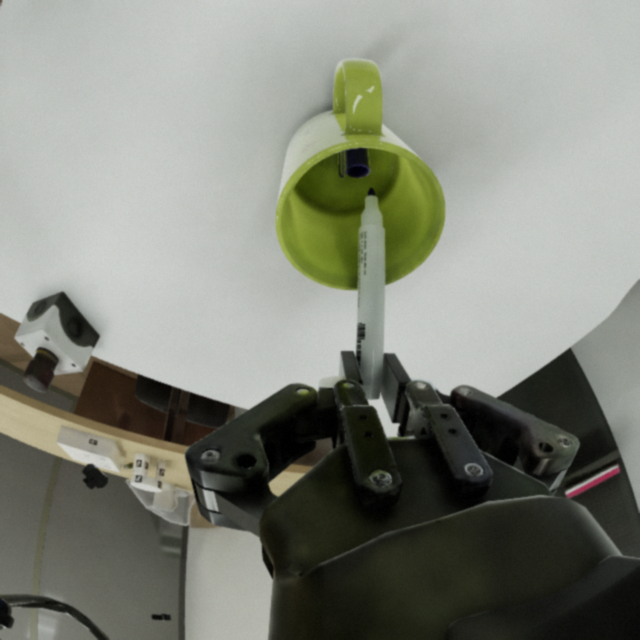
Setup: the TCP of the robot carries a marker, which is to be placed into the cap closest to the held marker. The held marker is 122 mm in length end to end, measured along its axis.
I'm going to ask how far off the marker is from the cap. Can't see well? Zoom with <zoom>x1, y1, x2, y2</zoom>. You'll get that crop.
<zoom>330, 140, 430, 240</zoom>
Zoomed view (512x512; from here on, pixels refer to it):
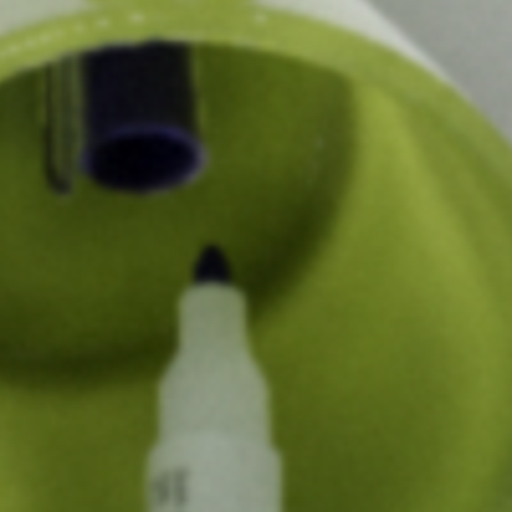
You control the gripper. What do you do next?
Tilt the marker's tail end 3.8 degrees right, pivoting on its leading end. Shift the marker 7.2 mm left and 2.1 mm toward the camera. Then push it straight in.
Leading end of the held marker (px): (211, 245)
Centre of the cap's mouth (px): (143, 163)
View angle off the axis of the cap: 56.2 degrees
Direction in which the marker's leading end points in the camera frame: [0.05, -0.99, 0.14]
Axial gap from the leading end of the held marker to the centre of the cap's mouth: 11.1 mm
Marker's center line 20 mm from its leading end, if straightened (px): (225, 394)
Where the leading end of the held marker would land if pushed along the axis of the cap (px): (203, 168)
